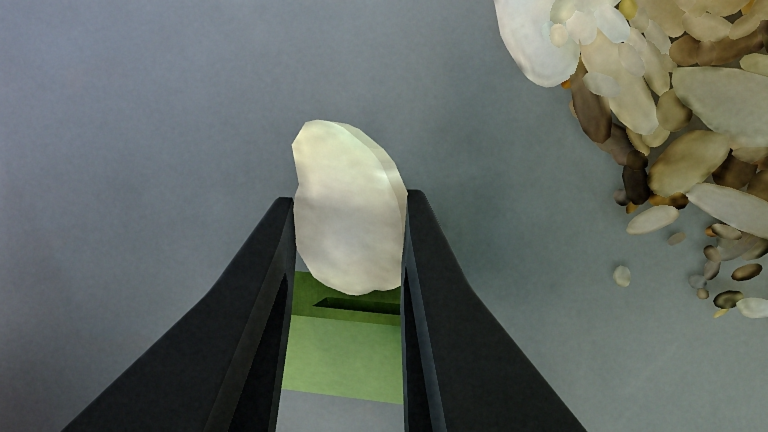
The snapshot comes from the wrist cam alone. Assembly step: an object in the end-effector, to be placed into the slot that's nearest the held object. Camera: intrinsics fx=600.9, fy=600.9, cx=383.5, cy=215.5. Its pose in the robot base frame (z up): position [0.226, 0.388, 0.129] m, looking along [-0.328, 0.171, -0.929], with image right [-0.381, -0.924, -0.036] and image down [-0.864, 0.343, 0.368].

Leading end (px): (360, 293)
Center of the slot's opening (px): (369, 306)
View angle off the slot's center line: 39°
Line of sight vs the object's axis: 39°
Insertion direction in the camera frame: [0.08, 0.73, 0.68]
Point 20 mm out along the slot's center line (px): (360, 245)
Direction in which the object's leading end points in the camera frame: [0.07, 0.72, 0.69]
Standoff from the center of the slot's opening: 1.7 mm
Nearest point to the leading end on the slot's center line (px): (369, 301)
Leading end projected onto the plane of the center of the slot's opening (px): (361, 297)
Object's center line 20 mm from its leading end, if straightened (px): (350, 230)

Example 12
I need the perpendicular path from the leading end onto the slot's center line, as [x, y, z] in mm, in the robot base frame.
[-1.6, -1.6, 2.5]

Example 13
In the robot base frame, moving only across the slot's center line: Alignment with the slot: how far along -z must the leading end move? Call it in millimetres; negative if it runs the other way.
-2.5

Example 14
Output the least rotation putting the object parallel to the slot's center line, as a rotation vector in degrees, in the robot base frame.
[0, 1, 0]

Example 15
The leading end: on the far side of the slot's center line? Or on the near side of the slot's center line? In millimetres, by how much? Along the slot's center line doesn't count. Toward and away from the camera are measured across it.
Far side, 2.9 mm

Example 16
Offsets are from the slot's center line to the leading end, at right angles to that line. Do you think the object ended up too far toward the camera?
No

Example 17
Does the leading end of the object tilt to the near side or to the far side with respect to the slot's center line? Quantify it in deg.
Far side, 1°

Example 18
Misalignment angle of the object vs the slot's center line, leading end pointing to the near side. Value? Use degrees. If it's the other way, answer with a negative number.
-1
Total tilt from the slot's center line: 1°
